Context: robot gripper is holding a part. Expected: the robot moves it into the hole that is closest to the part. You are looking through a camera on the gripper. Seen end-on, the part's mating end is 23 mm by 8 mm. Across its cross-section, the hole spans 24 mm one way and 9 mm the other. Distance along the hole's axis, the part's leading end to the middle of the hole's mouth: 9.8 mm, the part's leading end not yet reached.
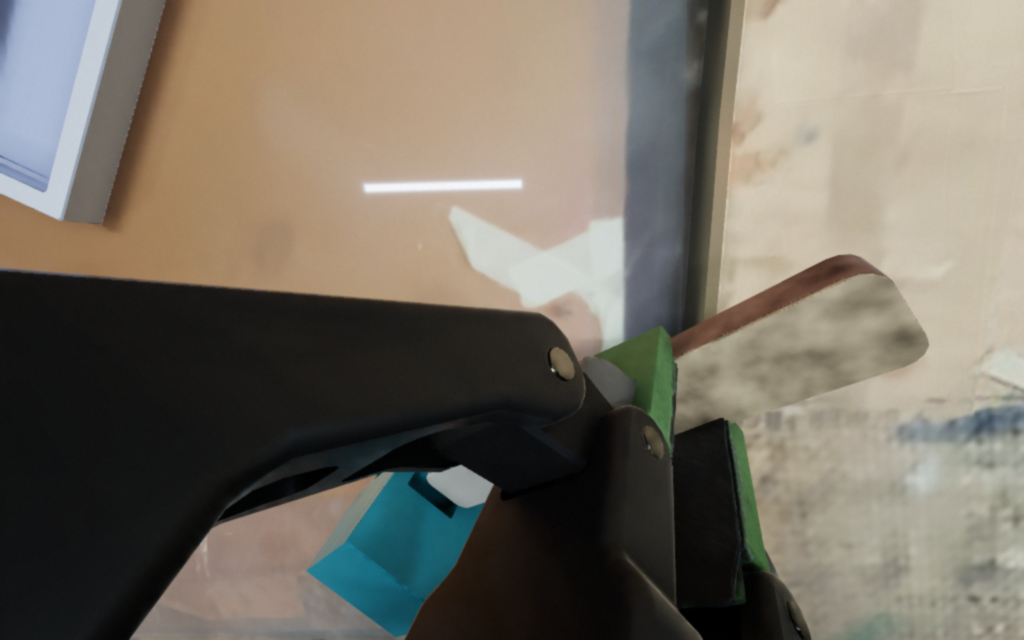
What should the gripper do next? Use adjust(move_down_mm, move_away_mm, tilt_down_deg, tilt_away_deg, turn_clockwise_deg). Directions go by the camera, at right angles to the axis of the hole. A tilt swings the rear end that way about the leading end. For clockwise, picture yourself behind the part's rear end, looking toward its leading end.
adjust(-0.5, 0.0, -7, -1, 5)
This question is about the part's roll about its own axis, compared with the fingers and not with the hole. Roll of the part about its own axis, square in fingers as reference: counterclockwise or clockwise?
Counterclockwise
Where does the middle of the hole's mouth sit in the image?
(434, 492)
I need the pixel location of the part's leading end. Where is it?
(446, 485)
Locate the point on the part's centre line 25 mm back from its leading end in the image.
(484, 470)
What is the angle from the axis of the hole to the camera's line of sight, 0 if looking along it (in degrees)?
32
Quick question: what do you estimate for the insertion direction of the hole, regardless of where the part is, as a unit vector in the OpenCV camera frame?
[-0.60, 0.59, 0.54]
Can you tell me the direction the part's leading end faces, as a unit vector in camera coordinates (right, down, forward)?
[-0.67, 0.50, 0.55]
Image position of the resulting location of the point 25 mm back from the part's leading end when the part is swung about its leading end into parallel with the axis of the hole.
(479, 463)
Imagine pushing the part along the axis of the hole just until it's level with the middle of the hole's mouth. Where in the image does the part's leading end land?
(435, 493)
